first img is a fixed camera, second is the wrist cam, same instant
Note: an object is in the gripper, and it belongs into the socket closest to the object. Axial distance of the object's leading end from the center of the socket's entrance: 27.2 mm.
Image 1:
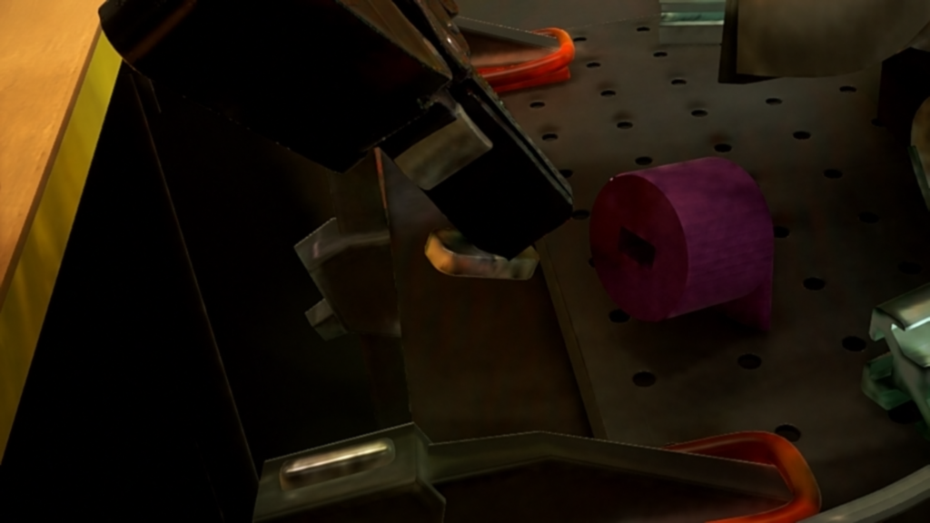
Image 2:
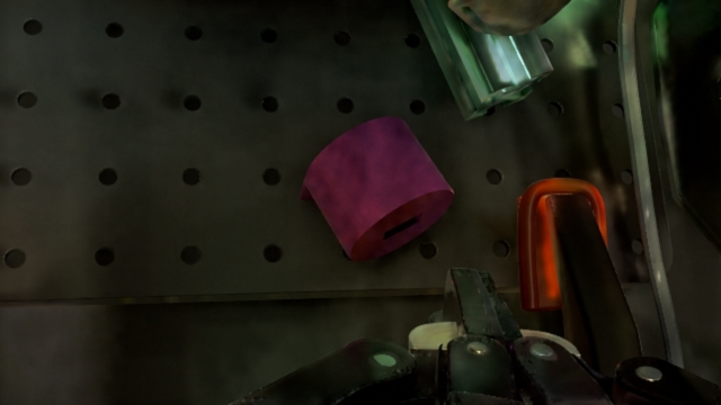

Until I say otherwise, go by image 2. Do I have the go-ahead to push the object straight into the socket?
No. Tilt the object's rear end 14 degrees further from the camera, pivoting on its leading end. Twist it 8 degrees anticlockwise, as seen from its rear end. Move the object 4.7 mm to the right and 2.3 mm further from the camera. Then guide it straight in.
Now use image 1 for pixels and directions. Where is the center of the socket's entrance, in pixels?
(636, 248)
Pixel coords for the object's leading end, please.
(529, 257)
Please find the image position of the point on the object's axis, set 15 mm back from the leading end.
(474, 253)
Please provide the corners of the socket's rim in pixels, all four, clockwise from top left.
(620, 224), (656, 247), (651, 272), (616, 249)
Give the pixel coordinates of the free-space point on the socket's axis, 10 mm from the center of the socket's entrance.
(602, 256)
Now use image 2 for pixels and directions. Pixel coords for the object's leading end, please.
(438, 314)
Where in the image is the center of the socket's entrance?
(402, 226)
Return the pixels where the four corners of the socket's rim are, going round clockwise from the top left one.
(384, 232), (422, 212), (419, 221), (382, 240)
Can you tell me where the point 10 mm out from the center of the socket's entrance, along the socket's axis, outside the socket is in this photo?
(420, 255)
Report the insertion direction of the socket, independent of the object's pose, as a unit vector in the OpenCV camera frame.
[-0.50, -0.79, 0.35]
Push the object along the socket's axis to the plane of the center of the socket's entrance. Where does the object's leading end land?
(387, 233)
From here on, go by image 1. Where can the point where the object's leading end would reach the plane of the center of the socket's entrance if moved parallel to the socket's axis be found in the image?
(622, 236)
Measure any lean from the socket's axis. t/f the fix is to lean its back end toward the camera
false
